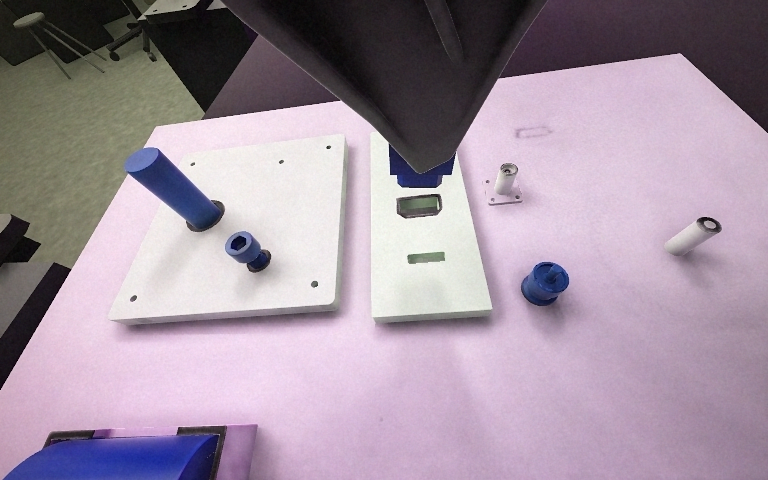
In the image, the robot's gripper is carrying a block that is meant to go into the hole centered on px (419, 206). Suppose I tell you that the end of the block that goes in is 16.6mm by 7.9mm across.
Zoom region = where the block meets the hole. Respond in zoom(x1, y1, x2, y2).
zoom(340, 120, 500, 280)
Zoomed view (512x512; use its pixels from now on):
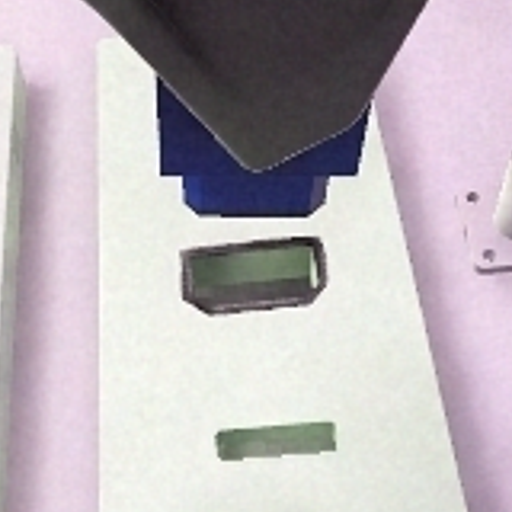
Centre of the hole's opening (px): (253, 275)
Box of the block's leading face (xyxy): [183, 167, 324, 217]
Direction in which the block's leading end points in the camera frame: [0.06, 0.52, 0.85]
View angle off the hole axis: 38 deg
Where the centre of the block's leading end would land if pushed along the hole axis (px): (259, 347)
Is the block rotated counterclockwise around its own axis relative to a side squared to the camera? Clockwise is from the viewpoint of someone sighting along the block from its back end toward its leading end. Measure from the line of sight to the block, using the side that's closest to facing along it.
Yes
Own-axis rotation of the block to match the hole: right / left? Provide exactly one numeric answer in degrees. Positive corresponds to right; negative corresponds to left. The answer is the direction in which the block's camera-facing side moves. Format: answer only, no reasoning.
5
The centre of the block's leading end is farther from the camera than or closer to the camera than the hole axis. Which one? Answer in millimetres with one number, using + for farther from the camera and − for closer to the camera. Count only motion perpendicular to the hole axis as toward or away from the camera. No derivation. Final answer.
-14
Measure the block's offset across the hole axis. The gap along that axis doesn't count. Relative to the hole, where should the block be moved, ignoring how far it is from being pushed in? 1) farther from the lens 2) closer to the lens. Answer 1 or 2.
1
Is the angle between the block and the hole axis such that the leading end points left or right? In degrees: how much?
4 deg left
